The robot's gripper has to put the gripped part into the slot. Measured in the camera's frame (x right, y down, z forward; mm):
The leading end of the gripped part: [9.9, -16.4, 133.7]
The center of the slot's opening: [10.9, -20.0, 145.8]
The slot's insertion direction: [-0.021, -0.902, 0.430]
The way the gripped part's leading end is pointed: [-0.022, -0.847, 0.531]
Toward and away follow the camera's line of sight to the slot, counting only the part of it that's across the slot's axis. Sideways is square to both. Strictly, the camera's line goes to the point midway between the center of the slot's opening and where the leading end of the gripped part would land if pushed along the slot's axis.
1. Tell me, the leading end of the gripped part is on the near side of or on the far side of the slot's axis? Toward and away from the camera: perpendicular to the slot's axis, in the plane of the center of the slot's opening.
near side

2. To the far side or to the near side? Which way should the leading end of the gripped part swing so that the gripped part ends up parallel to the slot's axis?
near side

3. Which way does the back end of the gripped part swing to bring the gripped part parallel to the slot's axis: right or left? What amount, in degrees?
0.7° left

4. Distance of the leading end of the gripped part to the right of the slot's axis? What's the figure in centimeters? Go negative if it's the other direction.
-0.02
